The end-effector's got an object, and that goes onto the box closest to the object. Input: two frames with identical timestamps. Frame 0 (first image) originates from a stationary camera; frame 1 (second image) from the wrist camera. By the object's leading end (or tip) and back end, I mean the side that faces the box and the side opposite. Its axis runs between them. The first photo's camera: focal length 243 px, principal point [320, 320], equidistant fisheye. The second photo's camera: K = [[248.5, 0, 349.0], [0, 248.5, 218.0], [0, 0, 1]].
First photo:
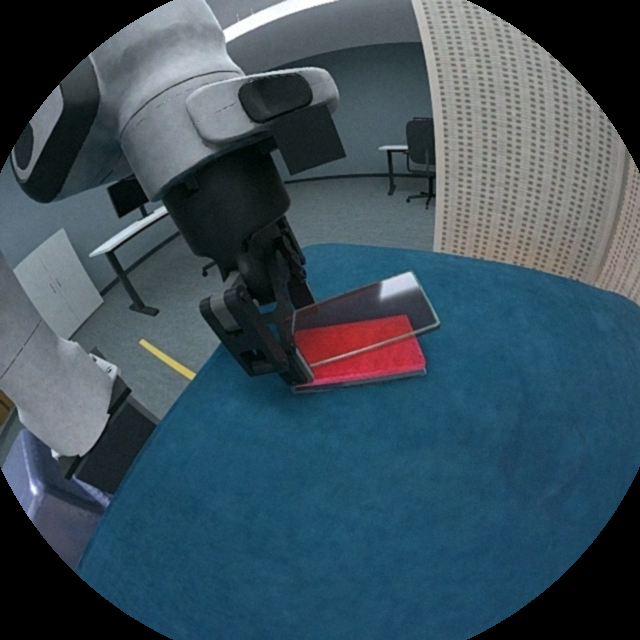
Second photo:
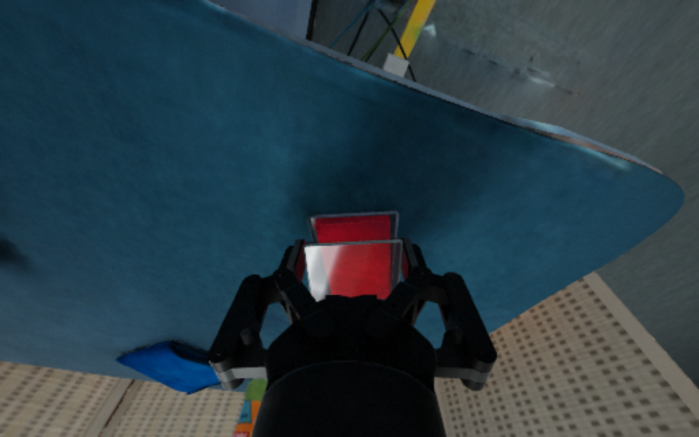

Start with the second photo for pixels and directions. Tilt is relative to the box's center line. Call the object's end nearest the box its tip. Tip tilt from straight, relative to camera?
16° away from the camera.
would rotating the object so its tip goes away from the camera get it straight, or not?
no
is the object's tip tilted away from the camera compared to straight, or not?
yes
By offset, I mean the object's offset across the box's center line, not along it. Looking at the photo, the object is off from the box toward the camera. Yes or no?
No
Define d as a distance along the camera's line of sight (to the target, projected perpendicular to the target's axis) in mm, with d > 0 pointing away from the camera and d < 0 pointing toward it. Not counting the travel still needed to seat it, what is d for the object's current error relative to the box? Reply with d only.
3
